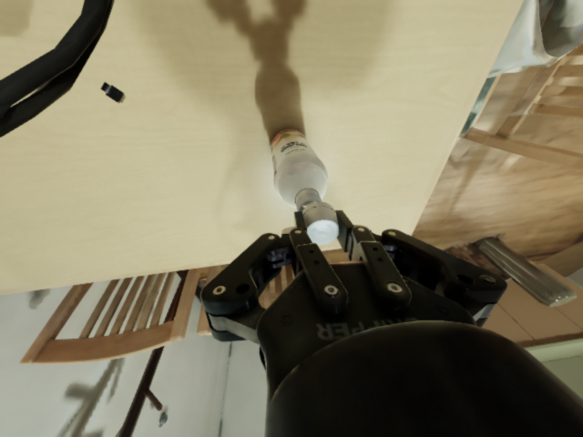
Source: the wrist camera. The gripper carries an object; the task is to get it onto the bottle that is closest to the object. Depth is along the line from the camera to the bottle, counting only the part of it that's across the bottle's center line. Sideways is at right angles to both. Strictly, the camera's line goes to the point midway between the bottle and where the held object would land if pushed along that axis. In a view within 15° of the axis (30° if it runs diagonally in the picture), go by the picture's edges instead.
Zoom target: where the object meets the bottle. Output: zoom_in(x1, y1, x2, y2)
zoom_in(280, 180, 380, 280)
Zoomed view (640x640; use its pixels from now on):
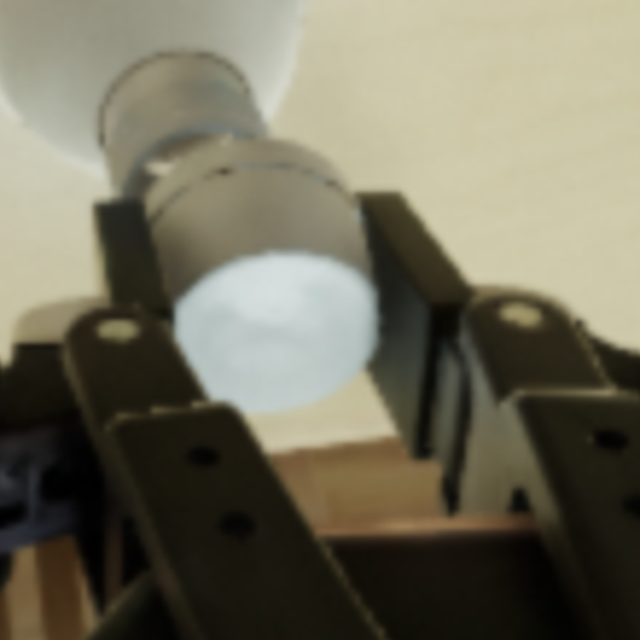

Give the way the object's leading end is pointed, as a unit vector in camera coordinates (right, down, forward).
[-0.04, -0.62, 0.78]

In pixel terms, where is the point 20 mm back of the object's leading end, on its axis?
(267, 322)

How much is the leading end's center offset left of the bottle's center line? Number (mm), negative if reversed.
-4.1

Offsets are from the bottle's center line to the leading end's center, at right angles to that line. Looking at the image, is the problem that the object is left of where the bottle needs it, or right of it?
It's right of it.

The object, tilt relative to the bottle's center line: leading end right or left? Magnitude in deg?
Right, 4 deg

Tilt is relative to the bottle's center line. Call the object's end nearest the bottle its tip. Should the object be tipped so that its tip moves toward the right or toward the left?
Its tip should move toward the left.

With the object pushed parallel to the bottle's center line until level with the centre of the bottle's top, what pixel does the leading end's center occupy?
(226, 184)

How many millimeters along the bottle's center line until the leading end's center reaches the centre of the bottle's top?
11.8 mm

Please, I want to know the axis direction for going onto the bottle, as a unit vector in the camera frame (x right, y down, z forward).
[-0.12, -0.61, 0.78]

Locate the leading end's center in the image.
(244, 230)

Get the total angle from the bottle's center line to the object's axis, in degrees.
4 deg
